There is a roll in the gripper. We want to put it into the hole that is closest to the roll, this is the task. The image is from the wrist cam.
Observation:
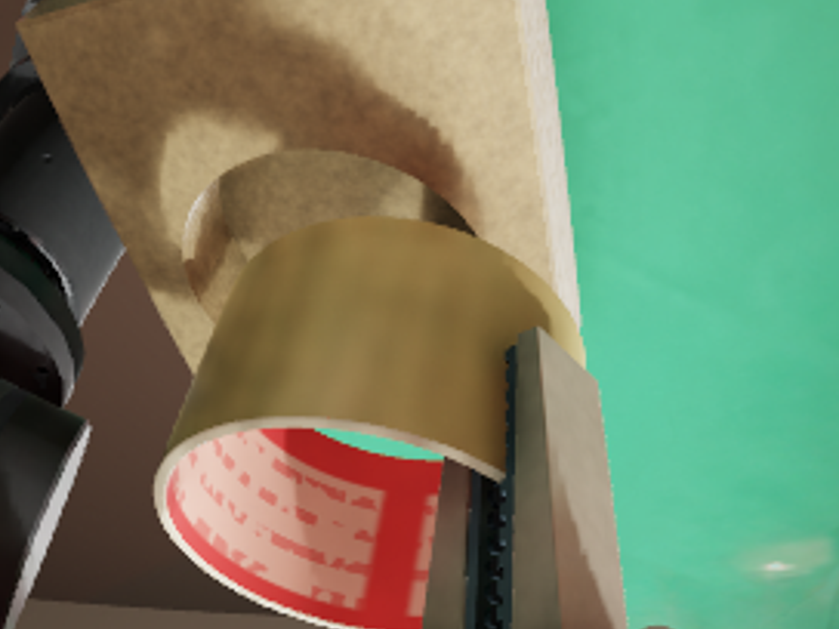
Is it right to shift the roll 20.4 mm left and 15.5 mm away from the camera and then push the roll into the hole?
Yes. It's already straight, so go ahead.

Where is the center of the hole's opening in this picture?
(334,285)

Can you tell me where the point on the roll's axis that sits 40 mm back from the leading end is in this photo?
(367,512)

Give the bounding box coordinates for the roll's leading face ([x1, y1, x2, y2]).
[226, 214, 585, 464]

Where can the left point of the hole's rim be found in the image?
(182,241)

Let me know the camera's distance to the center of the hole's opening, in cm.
22.3 cm

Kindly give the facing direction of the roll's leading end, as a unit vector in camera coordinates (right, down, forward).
[0.11, -0.78, 0.61]

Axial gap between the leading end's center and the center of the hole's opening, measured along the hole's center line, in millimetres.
31.5 mm

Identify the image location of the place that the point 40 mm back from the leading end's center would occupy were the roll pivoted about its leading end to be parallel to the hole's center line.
(364,509)

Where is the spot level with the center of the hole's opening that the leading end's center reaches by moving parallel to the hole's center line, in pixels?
(425,266)
